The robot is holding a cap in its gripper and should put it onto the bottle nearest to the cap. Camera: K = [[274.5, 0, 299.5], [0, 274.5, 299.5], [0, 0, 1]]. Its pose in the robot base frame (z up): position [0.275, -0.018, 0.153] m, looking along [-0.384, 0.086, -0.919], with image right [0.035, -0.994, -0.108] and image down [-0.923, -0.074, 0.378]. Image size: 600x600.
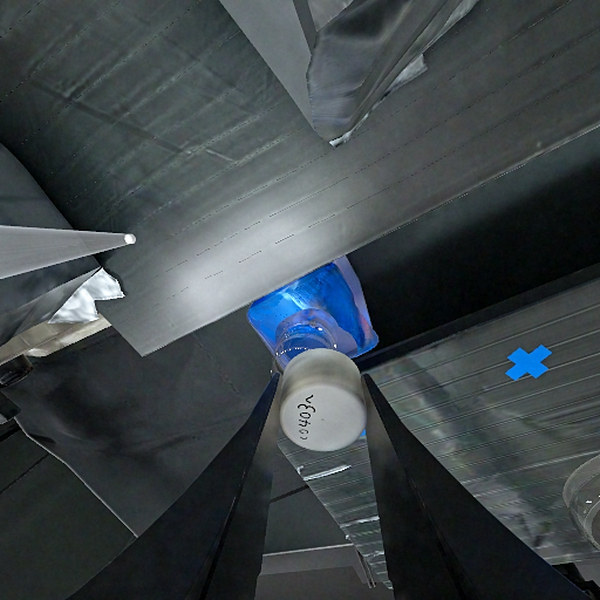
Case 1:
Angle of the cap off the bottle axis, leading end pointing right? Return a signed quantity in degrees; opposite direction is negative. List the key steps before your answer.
Leading end at (321, 382)
20 mm back along its center line: (322, 410)
If it were straight, that would be at (319, 411)
The difference has a component of 2.5 px right
At about 2.24 px/mm, that's 2.5 / 2.24 = 1.1 mm
Its tail end leans asin(1.1 / 20) = 3° that way, so its leading end points left
So: -3
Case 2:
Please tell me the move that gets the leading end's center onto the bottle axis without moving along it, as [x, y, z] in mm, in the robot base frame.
[-1.0, 11.7, 0.0]
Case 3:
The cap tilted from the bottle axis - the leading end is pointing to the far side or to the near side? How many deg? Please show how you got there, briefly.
Leading end at (321, 382)
20 mm back along its center line: (322, 410)
If it were straight, that would be at (319, 411)
The difference has a component of 1.3 px to the near side
At about 1.71 px/mm, that's 1.3 / 1.71 = 0.8 mm
Its tail end leans asin(0.8 / 20) = 2° that way, so its leading end points to the far side
So: 2° to the far side
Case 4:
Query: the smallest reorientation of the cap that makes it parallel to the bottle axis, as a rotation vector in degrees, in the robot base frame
[-3, -2, 0]
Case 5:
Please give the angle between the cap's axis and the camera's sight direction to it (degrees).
37
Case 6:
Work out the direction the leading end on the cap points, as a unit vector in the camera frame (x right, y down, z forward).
[0.05, -0.35, 0.94]
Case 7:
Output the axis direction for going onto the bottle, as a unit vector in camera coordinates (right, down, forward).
[0.11, -0.38, 0.92]
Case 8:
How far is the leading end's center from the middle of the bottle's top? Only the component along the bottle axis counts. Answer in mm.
6.9 mm
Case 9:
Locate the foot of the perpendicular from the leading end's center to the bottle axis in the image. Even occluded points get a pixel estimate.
(298, 381)
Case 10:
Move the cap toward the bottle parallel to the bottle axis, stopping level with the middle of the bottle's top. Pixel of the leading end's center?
(321, 373)
